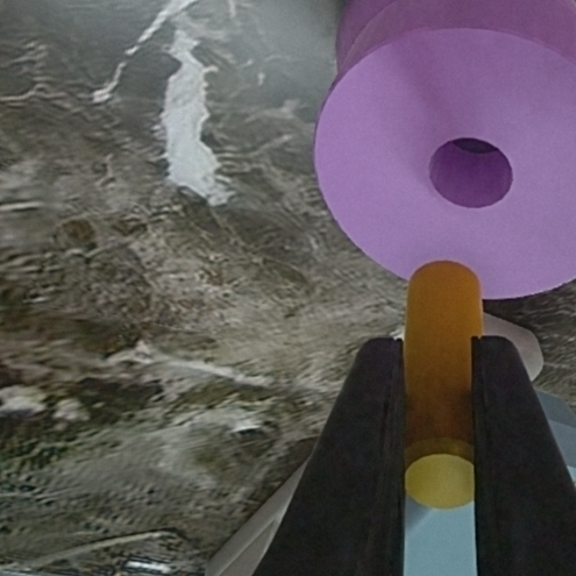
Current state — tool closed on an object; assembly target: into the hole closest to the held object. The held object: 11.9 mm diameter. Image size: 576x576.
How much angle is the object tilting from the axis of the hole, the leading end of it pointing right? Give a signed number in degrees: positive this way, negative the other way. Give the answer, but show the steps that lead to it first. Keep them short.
Leading end at [444, 284]
30 mm back along its center line: [443, 465]
If it were straight, that would be at [414, 466]
The difference has a component of 28.4 px right
At about 8.09 px/mm, that's 28.4 / 8.09 = 3.5 mm
Its tail end leans asin(3.5 / 30) = 7° that way, so its leading end points left
Final answer: -7

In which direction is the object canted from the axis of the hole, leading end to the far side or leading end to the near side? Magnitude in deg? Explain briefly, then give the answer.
Leading end at [444, 284]
30 mm back along its center line: [443, 465]
If it were straight, that would be at [414, 466]
The difference has a component of 5.6 px to the near side
At about 5.41 px/mm, that's 5.6 / 5.41 = 1.0 mm
Its tail end leans asin(1.0 / 30) = 2° that way, so its leading end points to the far side
Final answer: far side, 2°

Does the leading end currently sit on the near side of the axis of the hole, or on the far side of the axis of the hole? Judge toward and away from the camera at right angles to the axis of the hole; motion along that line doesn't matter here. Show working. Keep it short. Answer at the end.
Leading end at [444, 284], hole at [470, 173]
Gap along the axis ≈ 14.3 mm
Pushed straight in, it lands at [454, 224]
Its miss has a component of 52.7 px to the far side
Scale that way ≈ 4.55 px/mm
Offset = 52.7 / 4.55 = 11.6 mm
Final answer: far side
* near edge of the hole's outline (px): [476, 138]
